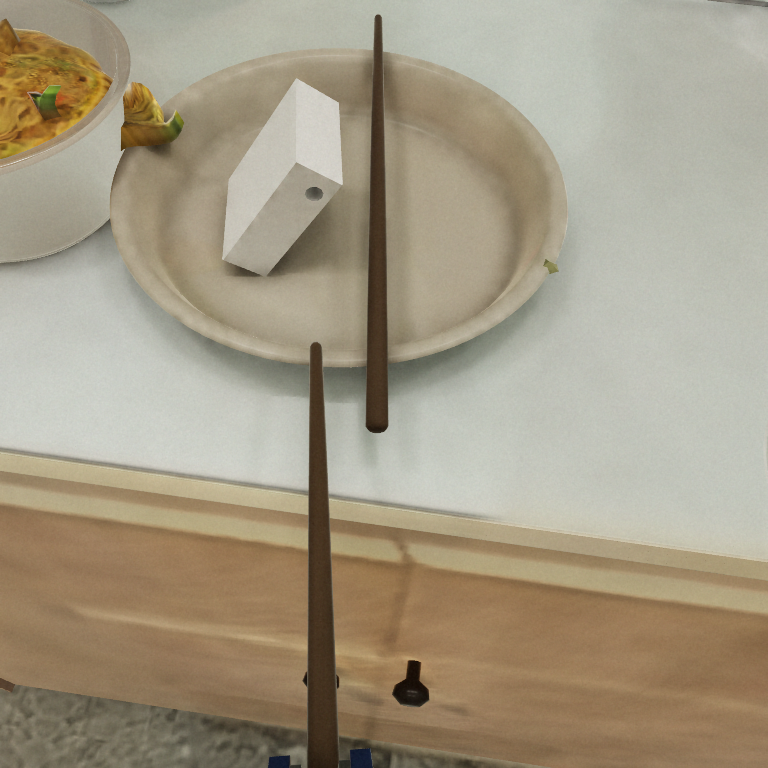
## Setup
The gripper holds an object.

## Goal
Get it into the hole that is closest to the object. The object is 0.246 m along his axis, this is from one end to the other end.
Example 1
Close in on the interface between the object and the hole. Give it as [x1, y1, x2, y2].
[170, 100, 470, 400]
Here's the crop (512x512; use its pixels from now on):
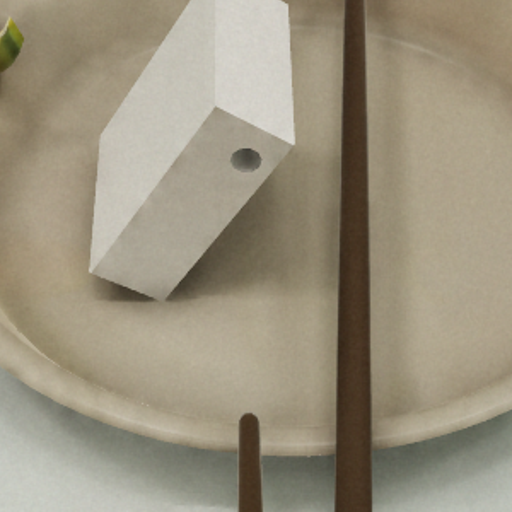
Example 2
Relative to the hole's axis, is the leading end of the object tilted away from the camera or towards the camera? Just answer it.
Away
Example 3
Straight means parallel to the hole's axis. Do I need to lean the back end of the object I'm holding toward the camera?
No.
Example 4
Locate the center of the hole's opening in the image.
[246, 160]
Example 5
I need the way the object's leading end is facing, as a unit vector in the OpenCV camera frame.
[-0.08, -0.71, 0.70]
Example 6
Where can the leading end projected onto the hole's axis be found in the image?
[249, 402]
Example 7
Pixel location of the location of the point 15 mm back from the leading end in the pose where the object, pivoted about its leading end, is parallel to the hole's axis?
[249, 481]
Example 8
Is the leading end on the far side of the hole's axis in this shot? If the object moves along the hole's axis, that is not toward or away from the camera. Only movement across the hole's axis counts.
Yes
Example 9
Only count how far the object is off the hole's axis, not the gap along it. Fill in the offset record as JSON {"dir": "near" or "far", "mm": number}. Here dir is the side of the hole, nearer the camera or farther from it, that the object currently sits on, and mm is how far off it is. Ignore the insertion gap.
{"dir": "far", "mm": 4.8}
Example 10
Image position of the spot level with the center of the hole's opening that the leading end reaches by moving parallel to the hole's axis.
[245, 176]
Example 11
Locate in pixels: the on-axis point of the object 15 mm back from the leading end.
[249, 470]
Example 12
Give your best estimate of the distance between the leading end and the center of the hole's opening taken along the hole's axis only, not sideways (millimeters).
67.1
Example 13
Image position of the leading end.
[248, 416]
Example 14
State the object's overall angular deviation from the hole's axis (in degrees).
12
